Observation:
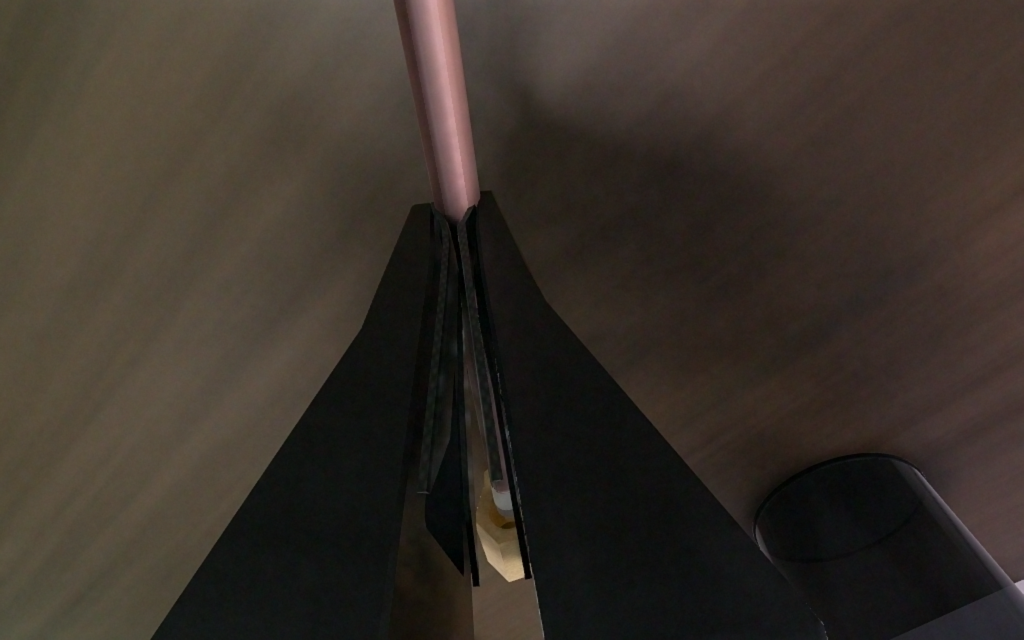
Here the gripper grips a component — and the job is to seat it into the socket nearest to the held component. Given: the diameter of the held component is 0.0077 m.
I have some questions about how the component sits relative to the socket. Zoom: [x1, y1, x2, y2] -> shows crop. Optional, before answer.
[450, 450, 560, 560]
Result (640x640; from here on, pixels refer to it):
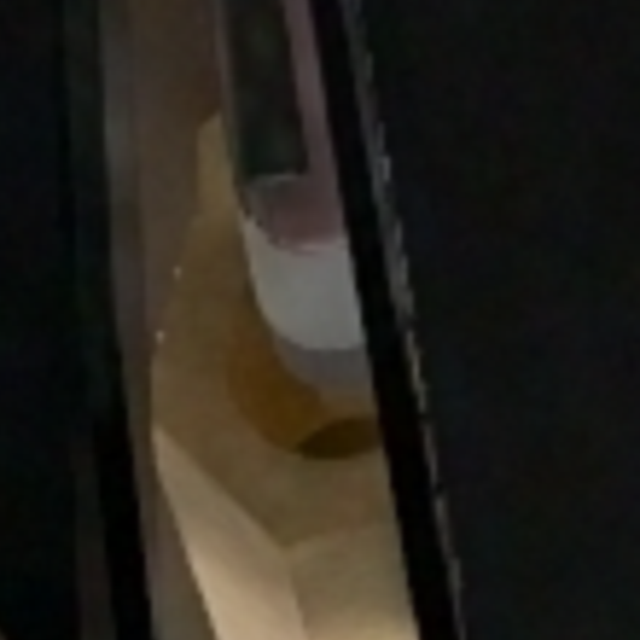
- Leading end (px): (343, 335)
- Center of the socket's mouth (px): (331, 348)
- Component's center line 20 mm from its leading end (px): (308, 125)
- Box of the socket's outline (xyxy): [221, 240, 442, 460]
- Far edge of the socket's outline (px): (310, 242)
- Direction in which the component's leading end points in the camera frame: [0.08, 0.69, 0.72]
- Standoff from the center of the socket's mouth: 2 mm
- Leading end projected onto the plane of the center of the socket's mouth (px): (346, 351)
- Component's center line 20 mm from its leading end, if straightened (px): (314, 189)
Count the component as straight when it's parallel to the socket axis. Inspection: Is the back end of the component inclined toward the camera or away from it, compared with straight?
The back end is inclined 8.9° away from the camera.
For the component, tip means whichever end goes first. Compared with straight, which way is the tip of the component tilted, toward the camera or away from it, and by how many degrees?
Toward the camera, 8.9°
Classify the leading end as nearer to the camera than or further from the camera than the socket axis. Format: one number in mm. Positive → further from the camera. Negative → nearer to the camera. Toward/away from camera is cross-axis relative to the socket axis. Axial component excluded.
0
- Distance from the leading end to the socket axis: 1 mm
